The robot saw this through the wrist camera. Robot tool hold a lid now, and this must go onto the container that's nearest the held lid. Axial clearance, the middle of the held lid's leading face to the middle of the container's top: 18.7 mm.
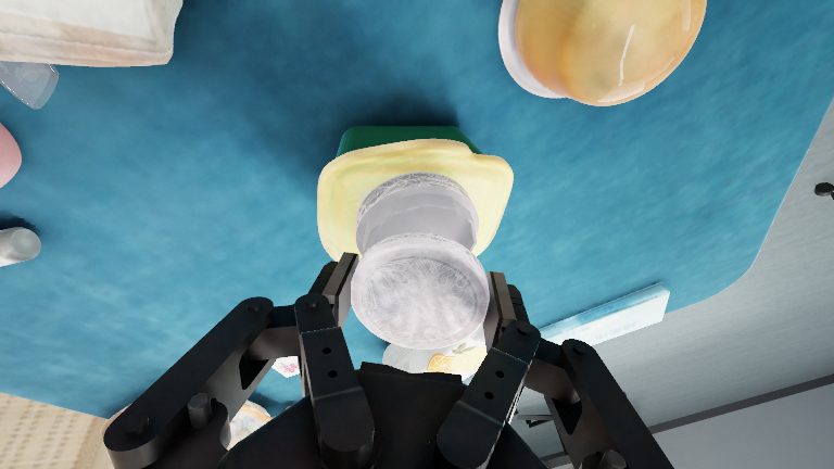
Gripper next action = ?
Tilt the lid's tail end 11.9° right and 15.5° away from the camera, pivoting on its leading end. Shift the lid 4.9 mm right and 6.9 mm toward the camera. Then slide it straight on.
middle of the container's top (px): (421, 247)
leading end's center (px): (420, 288)
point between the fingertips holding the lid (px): (421, 280)
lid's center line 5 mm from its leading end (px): (419, 296)
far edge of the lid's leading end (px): (427, 335)
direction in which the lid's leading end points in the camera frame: [0.08, -0.54, 0.84]
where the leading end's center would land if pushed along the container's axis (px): (413, 258)
